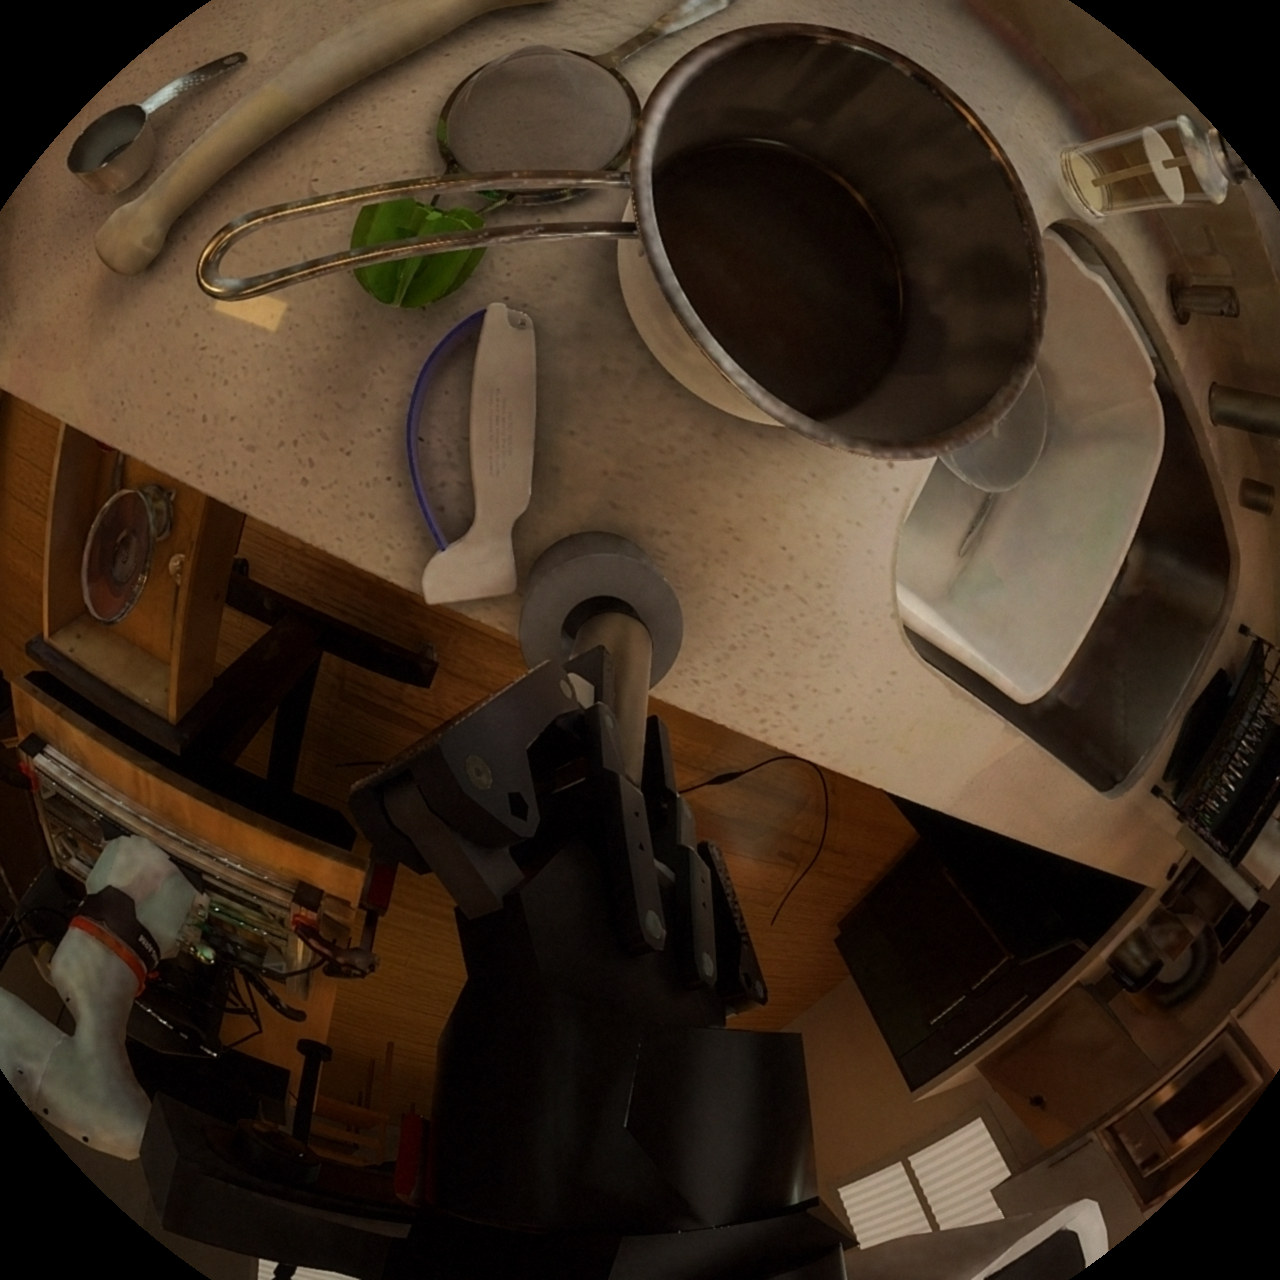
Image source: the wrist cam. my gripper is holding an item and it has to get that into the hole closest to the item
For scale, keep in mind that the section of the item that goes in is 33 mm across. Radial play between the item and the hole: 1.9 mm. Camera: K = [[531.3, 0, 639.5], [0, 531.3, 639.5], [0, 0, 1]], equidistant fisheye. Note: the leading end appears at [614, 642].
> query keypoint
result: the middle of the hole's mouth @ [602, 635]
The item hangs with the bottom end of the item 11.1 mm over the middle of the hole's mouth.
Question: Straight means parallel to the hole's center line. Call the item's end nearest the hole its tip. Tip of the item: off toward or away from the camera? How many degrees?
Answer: Toward, 8.8°

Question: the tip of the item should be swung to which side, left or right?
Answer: left

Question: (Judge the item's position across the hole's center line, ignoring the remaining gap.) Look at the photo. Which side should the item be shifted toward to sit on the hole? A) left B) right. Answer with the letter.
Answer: A
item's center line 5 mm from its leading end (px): [612, 649]
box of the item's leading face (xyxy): [575, 609, 652, 672]
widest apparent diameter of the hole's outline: 83 px
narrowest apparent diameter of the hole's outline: 76 px
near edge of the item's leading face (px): [603, 609]
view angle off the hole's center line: 23.7 deg
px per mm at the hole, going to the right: 2.3
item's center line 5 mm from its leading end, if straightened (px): [615, 647]
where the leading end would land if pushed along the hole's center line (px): [611, 632]
